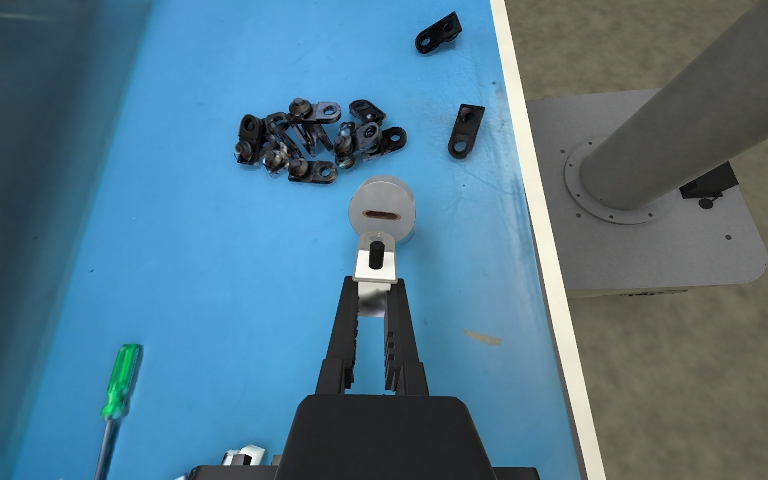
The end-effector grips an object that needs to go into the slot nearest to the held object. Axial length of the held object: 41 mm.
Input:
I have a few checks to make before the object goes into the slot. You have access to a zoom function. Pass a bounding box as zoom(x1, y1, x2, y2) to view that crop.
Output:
zoom(320, 170, 430, 280)
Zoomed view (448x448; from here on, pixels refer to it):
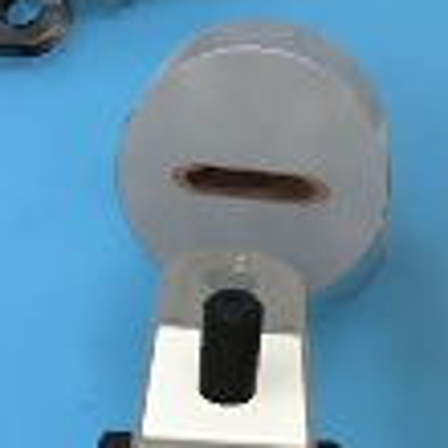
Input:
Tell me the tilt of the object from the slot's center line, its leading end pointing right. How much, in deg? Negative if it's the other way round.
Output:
-5
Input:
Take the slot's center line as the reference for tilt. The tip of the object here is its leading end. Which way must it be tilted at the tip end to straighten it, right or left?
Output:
right
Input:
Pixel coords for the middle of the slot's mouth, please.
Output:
(250, 184)
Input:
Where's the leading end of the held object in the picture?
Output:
(232, 250)
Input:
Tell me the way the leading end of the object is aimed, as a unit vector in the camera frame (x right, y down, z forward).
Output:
[0.00, -0.49, 0.87]
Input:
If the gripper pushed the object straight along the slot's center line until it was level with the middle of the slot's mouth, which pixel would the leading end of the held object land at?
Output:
(249, 183)
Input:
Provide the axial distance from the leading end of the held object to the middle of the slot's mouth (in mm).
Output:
23.1
